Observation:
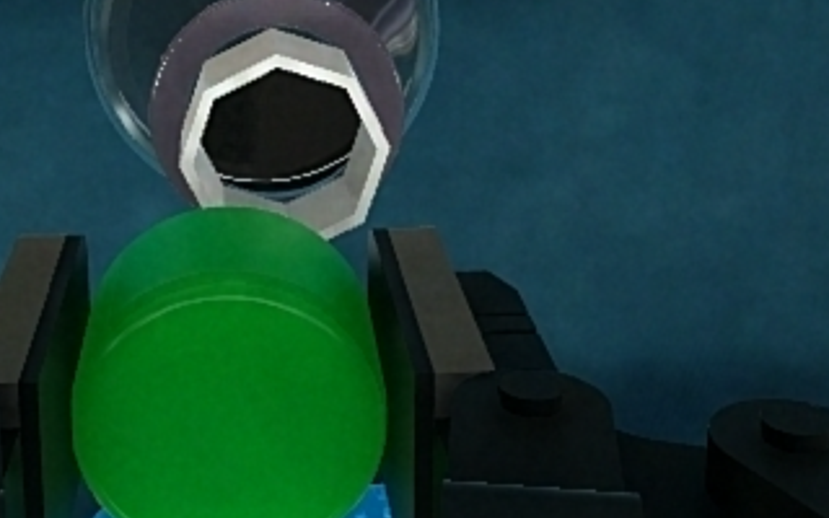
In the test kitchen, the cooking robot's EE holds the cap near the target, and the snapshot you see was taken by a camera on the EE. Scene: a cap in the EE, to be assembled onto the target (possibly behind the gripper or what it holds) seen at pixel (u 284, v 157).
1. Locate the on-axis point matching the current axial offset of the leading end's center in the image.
(295, 217)
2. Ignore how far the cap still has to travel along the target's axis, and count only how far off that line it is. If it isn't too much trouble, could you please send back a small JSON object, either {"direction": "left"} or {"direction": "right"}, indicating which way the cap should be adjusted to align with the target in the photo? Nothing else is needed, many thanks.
{"direction": "right"}
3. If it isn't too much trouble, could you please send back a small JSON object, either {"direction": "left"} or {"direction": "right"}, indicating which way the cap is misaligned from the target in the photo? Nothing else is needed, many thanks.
{"direction": "left"}
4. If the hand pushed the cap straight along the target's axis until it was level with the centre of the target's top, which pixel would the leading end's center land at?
(227, 266)
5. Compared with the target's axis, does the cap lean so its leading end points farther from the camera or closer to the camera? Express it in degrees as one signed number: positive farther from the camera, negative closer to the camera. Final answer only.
-2.2
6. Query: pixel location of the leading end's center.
(230, 340)
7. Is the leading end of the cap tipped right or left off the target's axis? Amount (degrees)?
right, 1.4°
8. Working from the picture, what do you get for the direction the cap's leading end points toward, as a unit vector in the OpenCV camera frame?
[-0.01, -0.24, 0.97]
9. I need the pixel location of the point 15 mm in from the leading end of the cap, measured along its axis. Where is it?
(229, 408)
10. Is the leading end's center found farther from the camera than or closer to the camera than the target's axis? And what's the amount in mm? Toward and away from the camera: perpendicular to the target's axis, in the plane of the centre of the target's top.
farther, 13 mm
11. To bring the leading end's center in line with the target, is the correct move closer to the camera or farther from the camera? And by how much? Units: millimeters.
closer, 13 mm
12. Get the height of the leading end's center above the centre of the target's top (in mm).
22 mm
